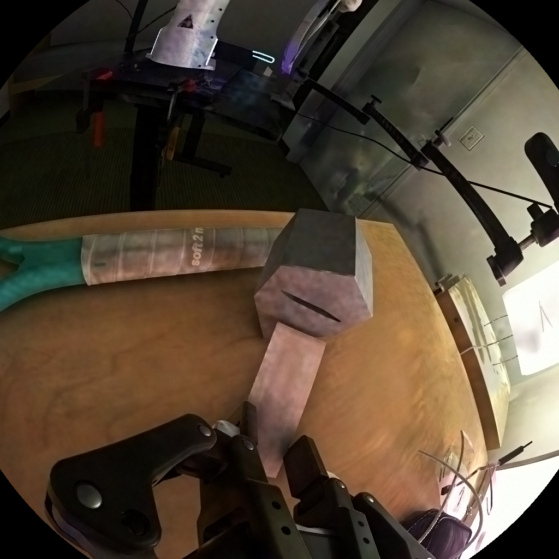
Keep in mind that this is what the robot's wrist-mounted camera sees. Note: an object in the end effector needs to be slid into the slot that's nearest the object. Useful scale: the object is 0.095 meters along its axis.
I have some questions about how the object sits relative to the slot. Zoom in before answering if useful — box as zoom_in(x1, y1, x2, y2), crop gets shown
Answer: zoom_in(210, 260, 450, 500)
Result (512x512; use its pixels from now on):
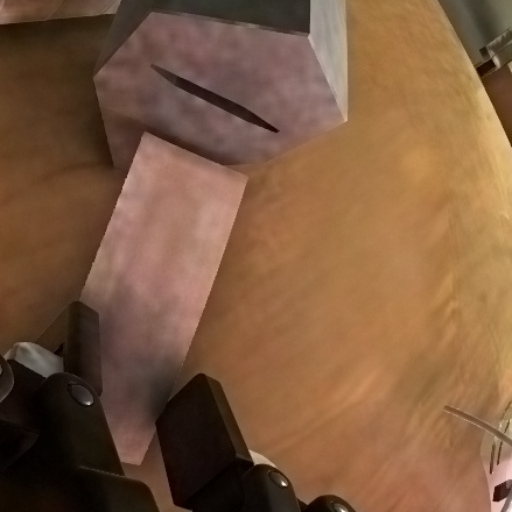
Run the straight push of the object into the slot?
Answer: Not yet. Tilt the object's back end 7° to the right and 14° toward the viewer, pivoting on its leading end. Move the object 2.4 mm to the right and 26.1 mm toward the viewer. Then slide it straight in.
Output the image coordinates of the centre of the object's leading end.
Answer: (198, 155)
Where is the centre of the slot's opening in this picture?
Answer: (218, 100)
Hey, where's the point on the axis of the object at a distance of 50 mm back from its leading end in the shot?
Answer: (138, 317)
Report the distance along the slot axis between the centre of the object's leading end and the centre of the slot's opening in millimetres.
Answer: 2.5 mm
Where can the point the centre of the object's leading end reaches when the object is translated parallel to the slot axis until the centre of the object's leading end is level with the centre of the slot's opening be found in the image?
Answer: (199, 147)
